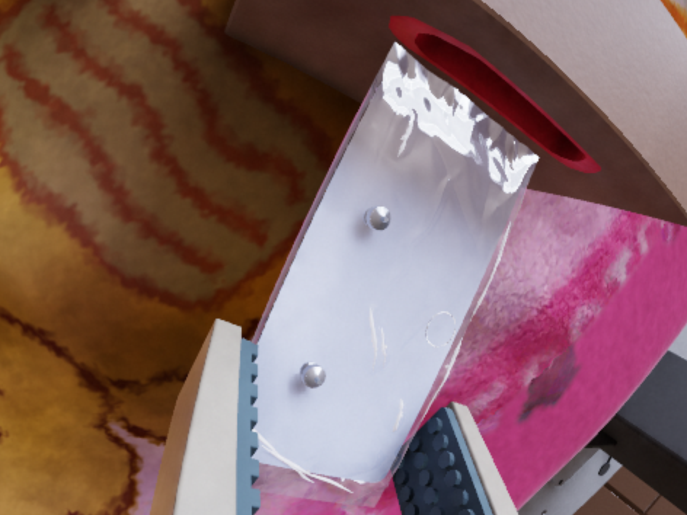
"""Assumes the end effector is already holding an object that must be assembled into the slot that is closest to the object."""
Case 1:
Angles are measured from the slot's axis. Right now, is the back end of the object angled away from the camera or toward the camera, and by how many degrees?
Toward the camera, 5.9 degrees
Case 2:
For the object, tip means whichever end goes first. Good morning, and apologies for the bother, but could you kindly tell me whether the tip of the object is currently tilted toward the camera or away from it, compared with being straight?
Away
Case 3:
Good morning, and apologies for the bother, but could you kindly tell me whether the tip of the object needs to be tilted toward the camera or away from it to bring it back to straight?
Toward
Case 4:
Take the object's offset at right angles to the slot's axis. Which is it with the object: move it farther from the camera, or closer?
Move it closer to the camera, 4.5 mm.
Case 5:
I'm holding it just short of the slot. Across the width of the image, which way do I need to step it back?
To the right.
